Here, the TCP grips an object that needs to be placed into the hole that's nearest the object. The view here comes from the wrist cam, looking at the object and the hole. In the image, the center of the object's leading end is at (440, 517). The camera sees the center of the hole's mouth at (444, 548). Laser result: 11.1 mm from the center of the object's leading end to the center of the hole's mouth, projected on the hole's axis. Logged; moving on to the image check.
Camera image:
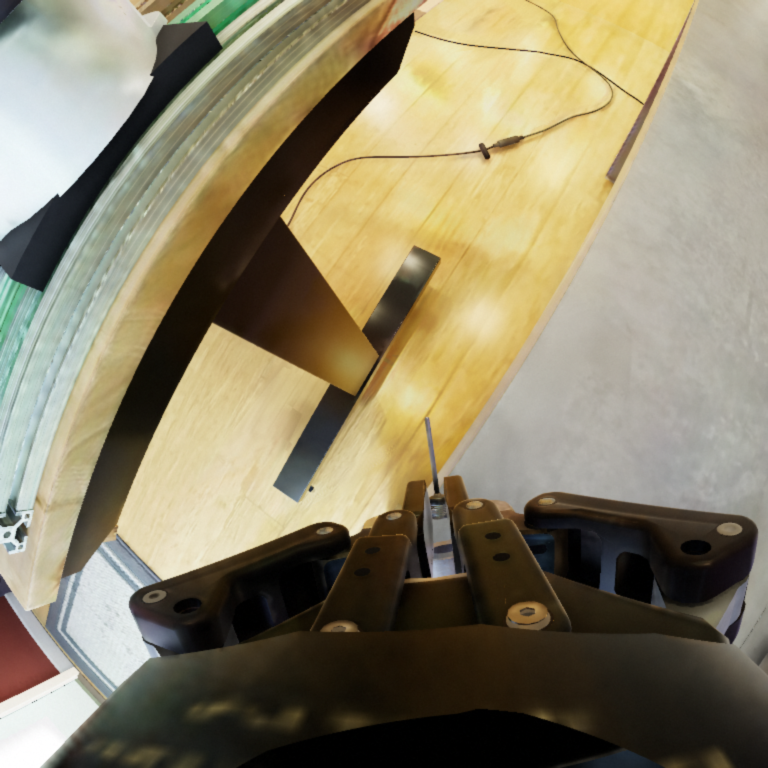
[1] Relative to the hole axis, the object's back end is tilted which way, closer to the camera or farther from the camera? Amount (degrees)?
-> Closer, 2.5°

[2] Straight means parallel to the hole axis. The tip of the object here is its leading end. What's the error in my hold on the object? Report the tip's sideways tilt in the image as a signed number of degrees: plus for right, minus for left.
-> -1.6°

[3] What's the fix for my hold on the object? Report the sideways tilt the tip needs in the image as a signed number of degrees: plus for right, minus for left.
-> 1.6°

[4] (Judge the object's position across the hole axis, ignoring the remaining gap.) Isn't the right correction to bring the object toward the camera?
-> Yes

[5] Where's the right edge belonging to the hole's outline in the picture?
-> (459, 546)

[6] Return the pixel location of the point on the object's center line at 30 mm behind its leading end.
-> (429, 439)

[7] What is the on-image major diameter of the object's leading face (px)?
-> 20 px

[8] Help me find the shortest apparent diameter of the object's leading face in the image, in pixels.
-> 5 px

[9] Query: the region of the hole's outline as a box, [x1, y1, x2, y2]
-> [429, 544, 459, 553]

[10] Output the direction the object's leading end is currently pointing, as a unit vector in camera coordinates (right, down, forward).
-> [0.14, 0.98, -0.11]

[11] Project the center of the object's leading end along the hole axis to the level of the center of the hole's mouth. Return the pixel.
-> (444, 544)

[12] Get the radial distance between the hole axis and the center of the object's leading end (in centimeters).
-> 0.54 cm
